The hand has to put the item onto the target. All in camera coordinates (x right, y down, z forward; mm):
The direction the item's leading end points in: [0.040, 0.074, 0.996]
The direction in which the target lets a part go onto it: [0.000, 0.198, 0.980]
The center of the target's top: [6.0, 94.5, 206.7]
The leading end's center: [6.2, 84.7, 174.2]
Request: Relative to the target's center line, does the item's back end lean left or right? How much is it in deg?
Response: left, 2°

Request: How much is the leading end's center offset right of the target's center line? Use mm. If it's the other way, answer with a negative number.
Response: 0.2

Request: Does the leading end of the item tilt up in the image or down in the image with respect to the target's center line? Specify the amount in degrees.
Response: up, 7°

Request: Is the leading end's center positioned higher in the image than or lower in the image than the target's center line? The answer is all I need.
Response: higher
